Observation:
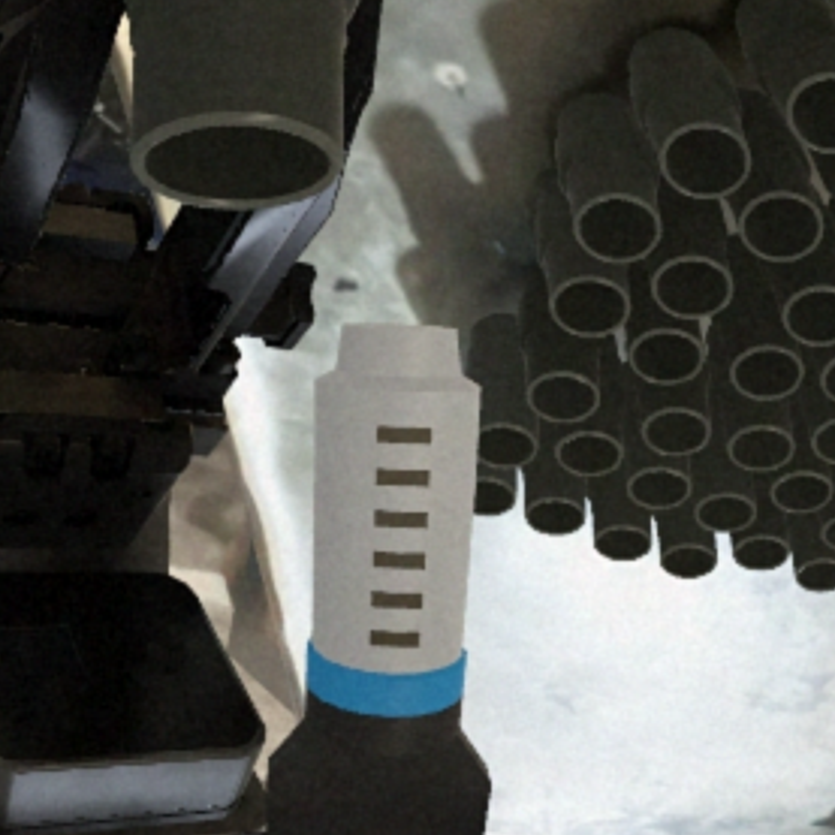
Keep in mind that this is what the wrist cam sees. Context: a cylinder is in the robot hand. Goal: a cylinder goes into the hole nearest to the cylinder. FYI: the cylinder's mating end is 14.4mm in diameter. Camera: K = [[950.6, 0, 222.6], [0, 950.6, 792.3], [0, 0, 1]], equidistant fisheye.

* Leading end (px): (399, 326)
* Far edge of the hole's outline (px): (243, 206)

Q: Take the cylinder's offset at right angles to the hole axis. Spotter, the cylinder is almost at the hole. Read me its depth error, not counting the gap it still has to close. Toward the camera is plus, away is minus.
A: +7.7 mm

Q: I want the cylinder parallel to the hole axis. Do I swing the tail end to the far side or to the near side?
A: Near side

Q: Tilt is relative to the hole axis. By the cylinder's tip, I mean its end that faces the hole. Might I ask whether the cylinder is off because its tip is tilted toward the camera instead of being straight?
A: Yes
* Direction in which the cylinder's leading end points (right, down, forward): [-0.02, -0.86, -0.51]
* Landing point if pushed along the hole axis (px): (392, 134)
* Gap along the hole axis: 19.5 mm

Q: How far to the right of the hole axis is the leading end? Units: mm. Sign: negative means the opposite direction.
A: 14.7

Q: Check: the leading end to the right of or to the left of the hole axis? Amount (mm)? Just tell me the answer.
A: Right, 14.7 mm
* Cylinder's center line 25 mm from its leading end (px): (390, 594)
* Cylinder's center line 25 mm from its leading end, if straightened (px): (400, 610)
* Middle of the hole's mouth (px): (236, 170)
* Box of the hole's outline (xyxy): [142, 127, 331, 206]
